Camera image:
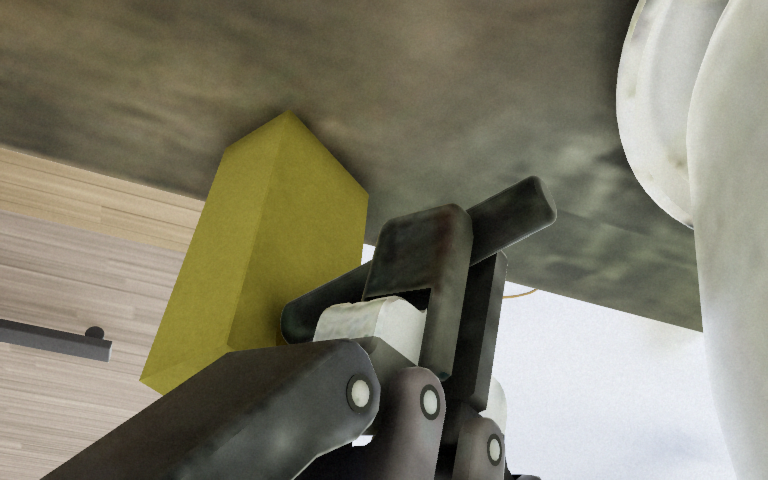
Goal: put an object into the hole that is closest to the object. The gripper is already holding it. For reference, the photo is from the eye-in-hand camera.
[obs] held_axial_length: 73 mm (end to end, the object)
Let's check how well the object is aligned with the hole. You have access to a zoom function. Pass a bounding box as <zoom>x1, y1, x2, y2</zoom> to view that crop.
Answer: <zoom>200, 200, 360, 360</zoom>
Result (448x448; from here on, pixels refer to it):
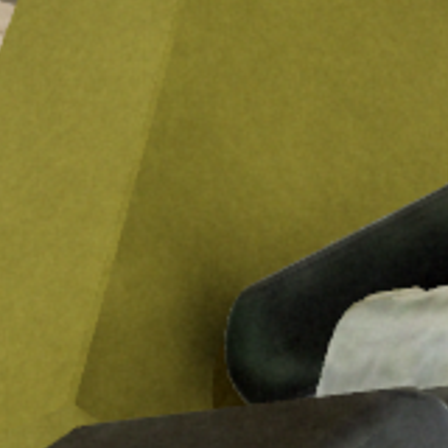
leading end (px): (253, 356)
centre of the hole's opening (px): (262, 401)
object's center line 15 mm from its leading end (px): (379, 292)
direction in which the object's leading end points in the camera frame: [-0.79, 0.43, 0.43]
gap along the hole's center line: 1.1 mm
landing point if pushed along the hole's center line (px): (244, 360)
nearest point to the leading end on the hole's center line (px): (271, 397)
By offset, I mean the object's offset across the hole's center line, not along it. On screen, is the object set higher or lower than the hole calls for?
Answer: higher
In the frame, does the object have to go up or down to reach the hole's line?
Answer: It has to go down in the frame.
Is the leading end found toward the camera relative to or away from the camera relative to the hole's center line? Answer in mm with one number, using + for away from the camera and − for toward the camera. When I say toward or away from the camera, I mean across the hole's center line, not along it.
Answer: -0.3
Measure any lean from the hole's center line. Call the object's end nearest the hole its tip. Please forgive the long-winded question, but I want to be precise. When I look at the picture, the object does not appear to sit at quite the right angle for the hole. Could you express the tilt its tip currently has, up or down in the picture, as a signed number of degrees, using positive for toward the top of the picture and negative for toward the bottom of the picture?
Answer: -4°
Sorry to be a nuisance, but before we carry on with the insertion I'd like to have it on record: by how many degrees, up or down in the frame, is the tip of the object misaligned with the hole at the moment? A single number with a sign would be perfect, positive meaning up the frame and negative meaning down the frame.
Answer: -4°
